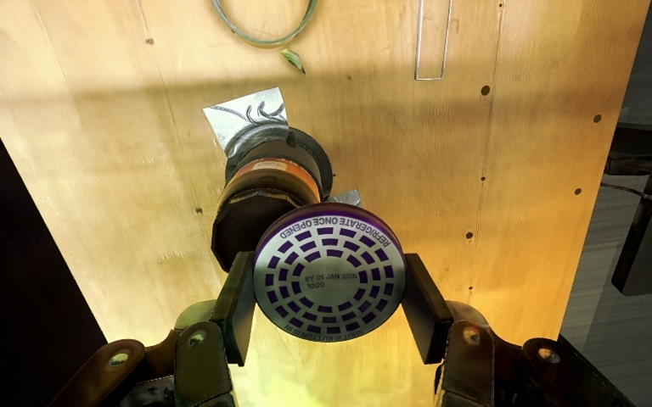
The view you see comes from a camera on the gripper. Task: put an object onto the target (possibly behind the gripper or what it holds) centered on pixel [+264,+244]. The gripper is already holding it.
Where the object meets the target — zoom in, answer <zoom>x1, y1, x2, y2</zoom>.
<zoom>90, 17, 480, 407</zoom>
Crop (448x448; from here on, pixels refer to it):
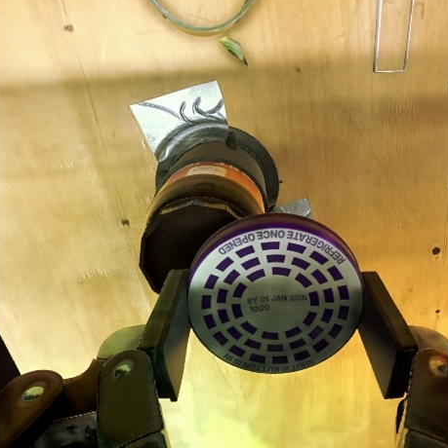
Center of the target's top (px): [200, 260]
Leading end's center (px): [274, 292]
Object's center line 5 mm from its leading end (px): [275, 300]
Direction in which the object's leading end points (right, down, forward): [-0.02, -0.37, 0.93]
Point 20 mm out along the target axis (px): [195, 283]
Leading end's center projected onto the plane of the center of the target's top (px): [266, 245]
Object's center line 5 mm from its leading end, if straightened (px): [276, 300]
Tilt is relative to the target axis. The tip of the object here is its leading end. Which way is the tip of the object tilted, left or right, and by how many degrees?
Right, 4 degrees
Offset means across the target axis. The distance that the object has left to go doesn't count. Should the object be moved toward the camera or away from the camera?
away from the camera
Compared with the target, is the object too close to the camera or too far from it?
Too close
